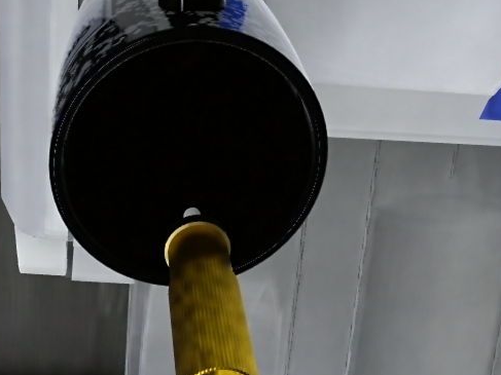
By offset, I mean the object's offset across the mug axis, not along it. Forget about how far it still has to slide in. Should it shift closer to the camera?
Yes

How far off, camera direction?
14 mm too far from the camera.

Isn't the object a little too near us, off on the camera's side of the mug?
No
